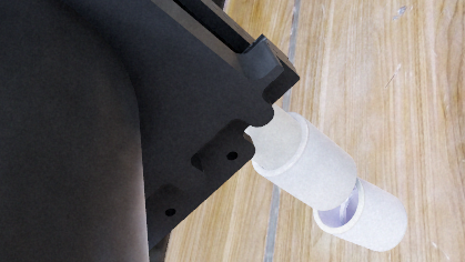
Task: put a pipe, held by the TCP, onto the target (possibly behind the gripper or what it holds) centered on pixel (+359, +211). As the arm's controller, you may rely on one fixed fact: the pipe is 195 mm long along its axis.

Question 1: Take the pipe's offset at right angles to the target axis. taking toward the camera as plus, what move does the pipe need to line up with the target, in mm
+1.7 mm

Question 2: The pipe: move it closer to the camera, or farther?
Closer

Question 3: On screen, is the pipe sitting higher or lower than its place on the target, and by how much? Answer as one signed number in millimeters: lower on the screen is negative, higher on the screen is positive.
+8.4 mm

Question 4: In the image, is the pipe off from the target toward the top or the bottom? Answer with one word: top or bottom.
top

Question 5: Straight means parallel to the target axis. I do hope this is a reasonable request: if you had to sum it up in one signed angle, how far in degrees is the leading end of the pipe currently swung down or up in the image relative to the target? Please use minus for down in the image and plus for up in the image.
-7°

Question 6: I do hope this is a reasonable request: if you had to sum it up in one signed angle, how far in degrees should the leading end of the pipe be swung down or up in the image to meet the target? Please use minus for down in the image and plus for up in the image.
+7°
